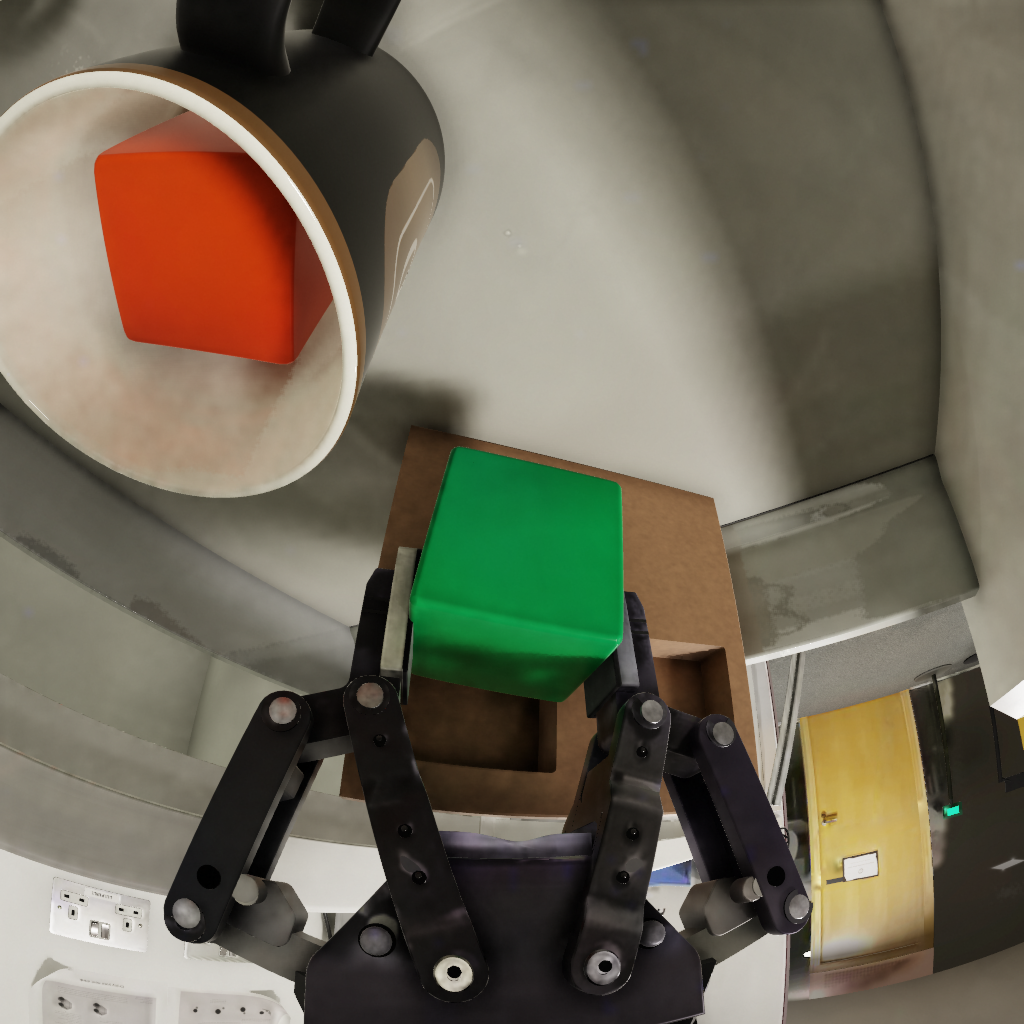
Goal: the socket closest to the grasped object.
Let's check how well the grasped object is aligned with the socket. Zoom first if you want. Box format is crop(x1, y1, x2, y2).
crop(250, 470, 690, 910)
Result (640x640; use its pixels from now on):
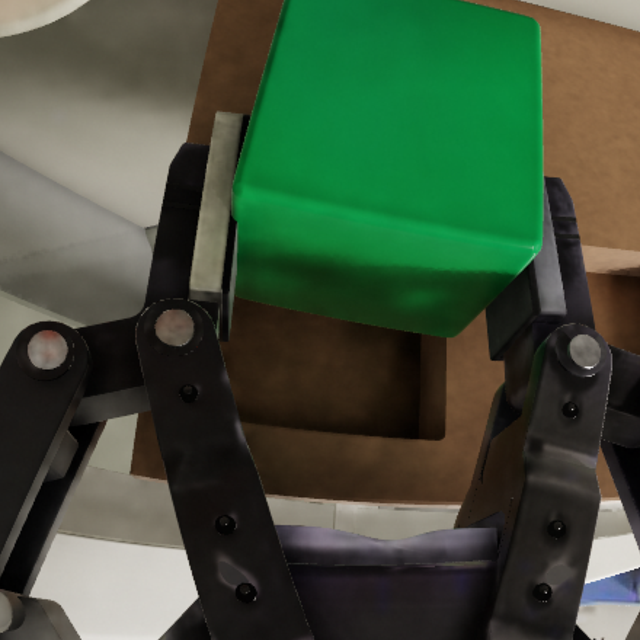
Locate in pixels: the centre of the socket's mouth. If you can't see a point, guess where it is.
[337, 317]
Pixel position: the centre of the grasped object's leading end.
[359, 218]
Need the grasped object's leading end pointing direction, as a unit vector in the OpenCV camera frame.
[-0.18, 0.60, 0.78]
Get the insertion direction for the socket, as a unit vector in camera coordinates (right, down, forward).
[-0.28, 0.56, 0.78]
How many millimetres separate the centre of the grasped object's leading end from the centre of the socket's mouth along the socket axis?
4 mm
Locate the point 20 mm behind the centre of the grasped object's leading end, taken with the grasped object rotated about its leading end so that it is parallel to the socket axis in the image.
[385, 181]
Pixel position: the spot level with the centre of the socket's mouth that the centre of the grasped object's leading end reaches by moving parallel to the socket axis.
[355, 225]
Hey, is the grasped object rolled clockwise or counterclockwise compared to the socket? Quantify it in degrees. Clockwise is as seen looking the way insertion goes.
5 degrees clockwise
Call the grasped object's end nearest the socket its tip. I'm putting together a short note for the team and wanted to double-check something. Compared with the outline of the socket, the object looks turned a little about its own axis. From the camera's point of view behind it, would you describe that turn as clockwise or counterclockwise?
Clockwise
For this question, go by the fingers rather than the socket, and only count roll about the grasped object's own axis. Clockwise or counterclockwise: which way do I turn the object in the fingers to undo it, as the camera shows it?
counterclockwise
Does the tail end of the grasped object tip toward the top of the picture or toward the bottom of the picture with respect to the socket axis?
up
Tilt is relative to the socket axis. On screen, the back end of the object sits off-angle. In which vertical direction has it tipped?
Up
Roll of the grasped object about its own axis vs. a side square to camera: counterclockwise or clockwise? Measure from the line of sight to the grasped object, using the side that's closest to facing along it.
counterclockwise
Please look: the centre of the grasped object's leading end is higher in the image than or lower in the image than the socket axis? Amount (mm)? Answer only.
22 mm higher
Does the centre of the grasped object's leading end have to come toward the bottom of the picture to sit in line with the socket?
yes
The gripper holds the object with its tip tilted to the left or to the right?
The tip is tilted to the right.
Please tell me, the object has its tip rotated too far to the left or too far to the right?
Too far to the right.
